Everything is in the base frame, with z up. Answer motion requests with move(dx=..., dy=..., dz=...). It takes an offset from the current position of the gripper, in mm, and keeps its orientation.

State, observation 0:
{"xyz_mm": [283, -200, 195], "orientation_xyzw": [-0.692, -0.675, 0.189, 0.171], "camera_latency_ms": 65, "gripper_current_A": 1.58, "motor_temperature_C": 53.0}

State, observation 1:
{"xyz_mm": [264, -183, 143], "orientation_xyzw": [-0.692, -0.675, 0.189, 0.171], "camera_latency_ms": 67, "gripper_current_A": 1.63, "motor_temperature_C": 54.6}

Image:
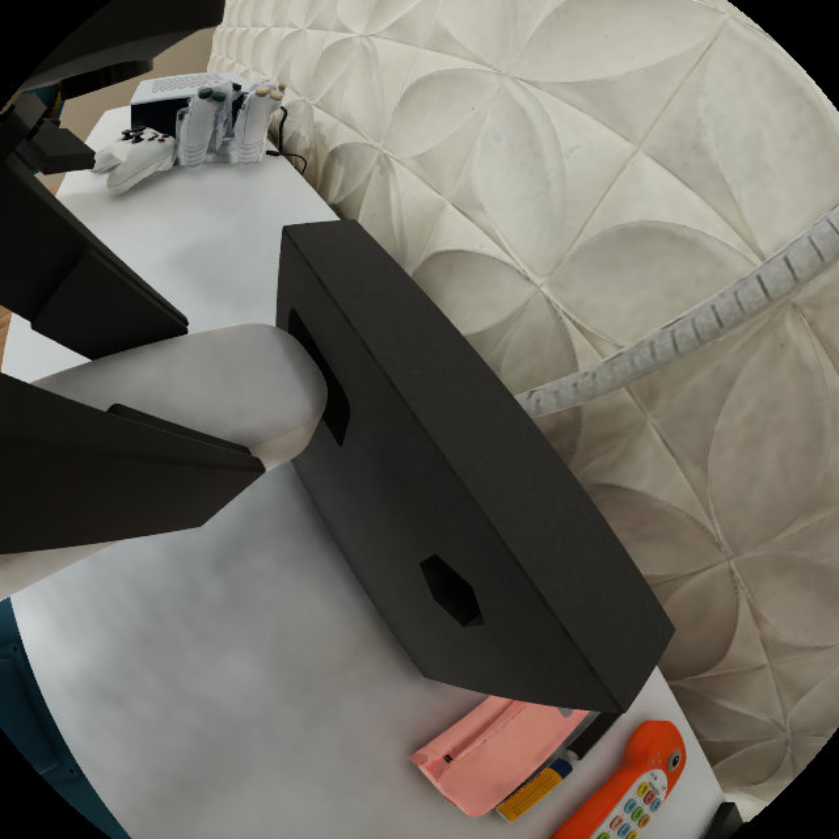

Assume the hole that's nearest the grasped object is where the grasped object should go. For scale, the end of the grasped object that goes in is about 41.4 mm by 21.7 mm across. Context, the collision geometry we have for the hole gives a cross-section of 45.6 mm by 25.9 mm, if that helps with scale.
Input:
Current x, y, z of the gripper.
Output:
[264, -183, 143]

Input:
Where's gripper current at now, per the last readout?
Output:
1.63 A
